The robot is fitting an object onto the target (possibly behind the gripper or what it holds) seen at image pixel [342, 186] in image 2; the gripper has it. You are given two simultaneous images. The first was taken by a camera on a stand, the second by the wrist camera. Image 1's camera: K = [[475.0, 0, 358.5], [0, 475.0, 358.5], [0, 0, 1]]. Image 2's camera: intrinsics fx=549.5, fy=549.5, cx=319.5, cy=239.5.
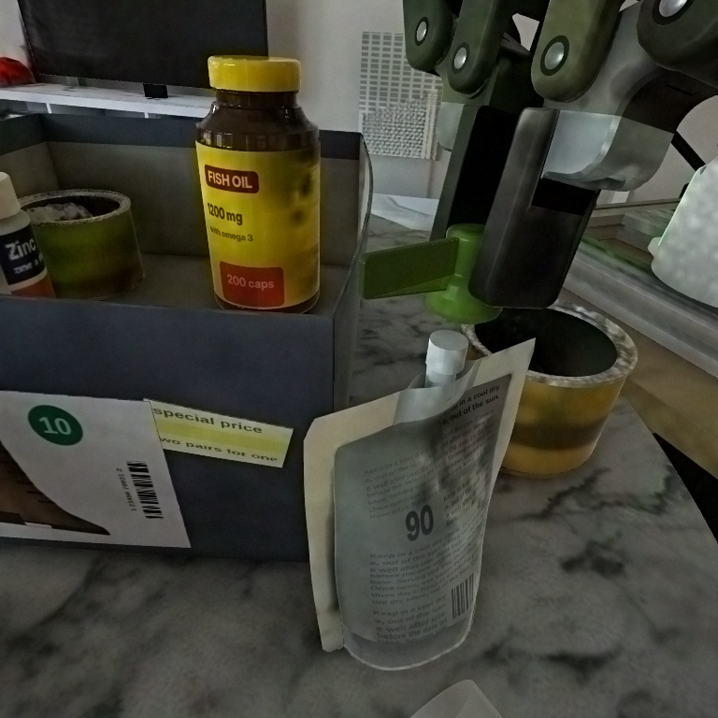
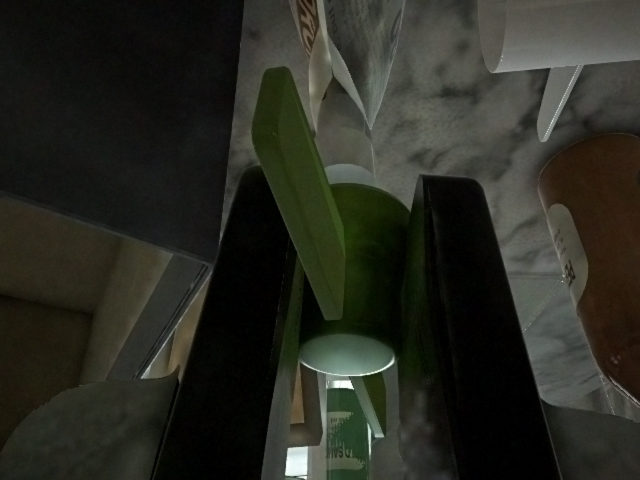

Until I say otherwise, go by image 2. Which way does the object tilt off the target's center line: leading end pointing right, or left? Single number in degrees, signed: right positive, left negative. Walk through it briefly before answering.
Leading end at [348, 218]
20 mm back along its center line: [343, 352]
If it were straight, that would be at [355, 355]
The difference has a component of 12.3 px left
At about 8.72 px/mm, that's 12.3 / 8.72 = 1.4 mm
Its rear end leans asin(1.4 / 20) = 4° that way, so its leading end points right
Answer: +4

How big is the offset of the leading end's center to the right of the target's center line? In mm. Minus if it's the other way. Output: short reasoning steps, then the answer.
Leading end at [348, 218], target at [342, 186]
Gap along the axis ≈ 7.4 mm
Pushed straight on, it lands at [346, 177]
Its miss has a component of 4.5 px right
Scale that way ≈ 6.86 px/mm
Offset = 4.5 / 6.86 = 0.7 mm
Answer: +0.7

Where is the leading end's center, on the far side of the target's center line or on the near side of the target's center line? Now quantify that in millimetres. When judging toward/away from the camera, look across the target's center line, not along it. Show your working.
Image 2: leading end at [348, 218], target at [342, 186]
Image 1: leading end at [462, 313], target at [449, 339]
Let g be the gap along the axis, d the offset away from image 2's camera, and s the offset to the right in image 2
s ≈ 0.7 mm
In image 2 it looks 4.3 mm out along the axis: 0.76 g + 0.65 d = 4.3
In image 1 it looks 6.9 mm out along the axis: 0.86 g - 0.35 d - 0.37 s = 6.9
Solving: g = 7.5 mm, d = -2.1 mm
Answer: near side, 2.1 mm

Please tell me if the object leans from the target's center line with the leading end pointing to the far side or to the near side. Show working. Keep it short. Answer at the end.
Leading end at [348, 218]
20 mm back along its center line: [343, 352]
If it were straight, that would be at [355, 355]
The difference has a component of 2.9 px to the near side
At about 3.57 px/mm, that's 2.9 / 3.57 = 0.8 mm
Its rear end leans asin(0.8 / 20) = 2° that way, so its leading end points to the far side
Answer: far side

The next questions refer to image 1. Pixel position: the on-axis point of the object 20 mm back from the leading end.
[476, 230]

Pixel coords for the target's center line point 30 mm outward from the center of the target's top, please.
[470, 221]

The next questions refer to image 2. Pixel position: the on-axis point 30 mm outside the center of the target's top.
[351, 383]

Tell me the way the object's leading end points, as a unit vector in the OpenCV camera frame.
[0.06, -0.79, 0.61]

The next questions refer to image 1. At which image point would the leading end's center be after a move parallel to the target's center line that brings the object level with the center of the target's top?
[457, 339]

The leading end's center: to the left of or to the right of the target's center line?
right

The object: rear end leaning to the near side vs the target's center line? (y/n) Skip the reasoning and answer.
no

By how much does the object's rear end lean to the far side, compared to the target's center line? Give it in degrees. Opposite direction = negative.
+5
